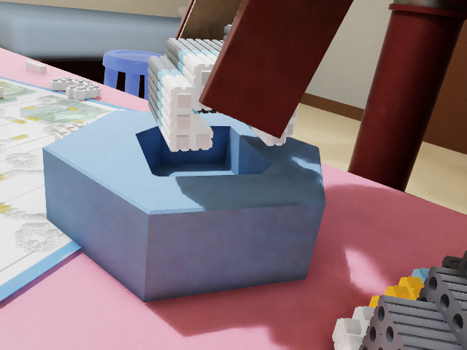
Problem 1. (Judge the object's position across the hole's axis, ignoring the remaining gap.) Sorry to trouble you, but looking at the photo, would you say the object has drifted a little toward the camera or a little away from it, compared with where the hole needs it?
toward
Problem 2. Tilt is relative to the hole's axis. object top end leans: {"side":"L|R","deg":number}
{"side":"L","deg":2}
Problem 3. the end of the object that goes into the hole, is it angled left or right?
right
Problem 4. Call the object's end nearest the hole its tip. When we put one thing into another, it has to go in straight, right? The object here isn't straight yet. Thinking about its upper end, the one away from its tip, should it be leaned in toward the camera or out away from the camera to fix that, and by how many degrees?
Out away from the camera, 4 degrees.
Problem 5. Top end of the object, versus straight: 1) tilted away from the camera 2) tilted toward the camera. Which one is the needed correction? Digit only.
1
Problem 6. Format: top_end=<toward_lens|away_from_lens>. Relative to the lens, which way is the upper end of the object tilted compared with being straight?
top_end=toward_lens
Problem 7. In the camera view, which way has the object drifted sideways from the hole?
To the right
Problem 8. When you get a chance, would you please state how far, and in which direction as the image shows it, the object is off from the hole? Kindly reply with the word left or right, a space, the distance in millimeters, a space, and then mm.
right 4 mm
